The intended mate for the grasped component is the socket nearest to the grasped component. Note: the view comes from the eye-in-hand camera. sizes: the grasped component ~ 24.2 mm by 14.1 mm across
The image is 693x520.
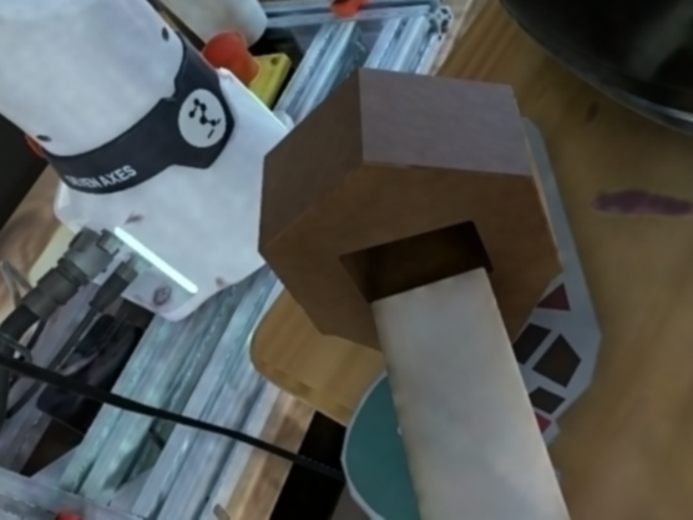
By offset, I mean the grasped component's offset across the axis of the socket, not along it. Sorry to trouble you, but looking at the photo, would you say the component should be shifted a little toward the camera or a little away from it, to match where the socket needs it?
toward
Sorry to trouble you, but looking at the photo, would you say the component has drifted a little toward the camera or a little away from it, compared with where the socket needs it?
away
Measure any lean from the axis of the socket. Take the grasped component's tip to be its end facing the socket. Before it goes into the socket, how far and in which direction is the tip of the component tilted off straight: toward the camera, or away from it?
5° toward the camera
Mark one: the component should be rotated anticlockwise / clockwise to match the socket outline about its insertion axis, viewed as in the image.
anticlockwise
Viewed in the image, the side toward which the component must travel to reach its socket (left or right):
Left
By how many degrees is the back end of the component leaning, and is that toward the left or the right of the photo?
8°, toward the right.
